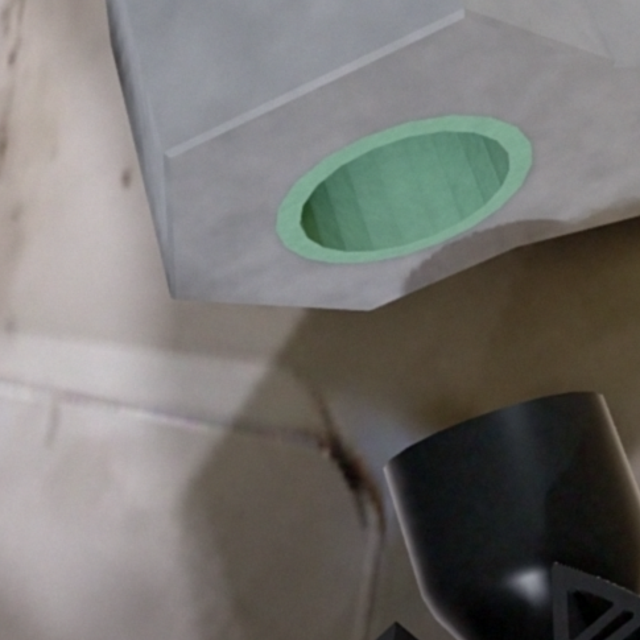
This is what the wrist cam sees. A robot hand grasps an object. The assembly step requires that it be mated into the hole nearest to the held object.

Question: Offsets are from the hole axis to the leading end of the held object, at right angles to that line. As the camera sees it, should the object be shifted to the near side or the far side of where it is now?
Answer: the near side
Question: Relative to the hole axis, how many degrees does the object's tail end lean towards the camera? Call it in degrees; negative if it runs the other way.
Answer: -3
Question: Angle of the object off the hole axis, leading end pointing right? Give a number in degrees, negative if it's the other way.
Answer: 1
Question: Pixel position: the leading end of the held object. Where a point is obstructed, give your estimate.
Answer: [493, 435]
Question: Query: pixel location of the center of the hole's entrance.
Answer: [406, 196]
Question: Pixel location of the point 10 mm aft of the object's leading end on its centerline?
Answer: [522, 519]
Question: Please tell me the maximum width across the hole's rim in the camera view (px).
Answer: 220
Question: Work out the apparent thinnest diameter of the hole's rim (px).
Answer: 102
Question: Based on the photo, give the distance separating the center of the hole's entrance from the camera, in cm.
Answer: 13.1 cm
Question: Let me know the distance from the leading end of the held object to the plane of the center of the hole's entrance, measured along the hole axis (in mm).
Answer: 31
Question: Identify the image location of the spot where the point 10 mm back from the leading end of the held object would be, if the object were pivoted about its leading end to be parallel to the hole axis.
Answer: [523, 518]
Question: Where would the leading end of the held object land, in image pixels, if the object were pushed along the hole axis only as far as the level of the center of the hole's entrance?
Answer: [413, 206]
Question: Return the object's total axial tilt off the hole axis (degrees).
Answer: 3
